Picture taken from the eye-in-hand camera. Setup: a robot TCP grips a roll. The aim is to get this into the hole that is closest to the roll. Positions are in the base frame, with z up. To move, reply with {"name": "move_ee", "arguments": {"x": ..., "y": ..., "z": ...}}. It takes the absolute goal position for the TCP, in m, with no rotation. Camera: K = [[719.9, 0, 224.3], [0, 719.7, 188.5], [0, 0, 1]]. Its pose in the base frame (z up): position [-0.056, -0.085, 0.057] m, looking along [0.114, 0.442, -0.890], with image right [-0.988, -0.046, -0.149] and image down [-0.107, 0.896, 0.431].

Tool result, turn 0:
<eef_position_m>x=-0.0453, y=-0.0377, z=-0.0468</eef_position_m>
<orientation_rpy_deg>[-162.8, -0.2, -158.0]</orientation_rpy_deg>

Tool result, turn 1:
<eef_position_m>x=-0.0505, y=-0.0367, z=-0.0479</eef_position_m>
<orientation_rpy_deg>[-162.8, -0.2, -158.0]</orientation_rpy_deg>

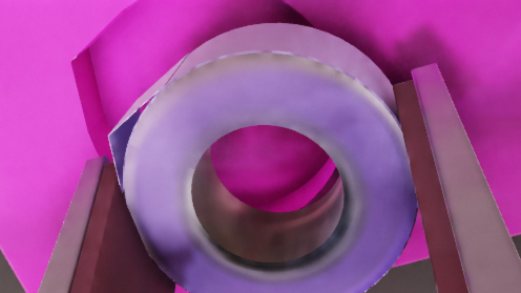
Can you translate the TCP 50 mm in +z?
{"name": "move_ee", "arguments": {"x": -0.0505, "y": -0.0367, "z": 0.0021}}
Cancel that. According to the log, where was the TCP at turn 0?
x=-0.0453, y=-0.0377, z=-0.0468
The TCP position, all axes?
x=-0.0505, y=-0.0367, z=-0.0479
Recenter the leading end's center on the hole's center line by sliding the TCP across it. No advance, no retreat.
{"name": "move_ee", "arguments": {"x": -0.0380, "y": -0.0389, "z": -0.0479}}
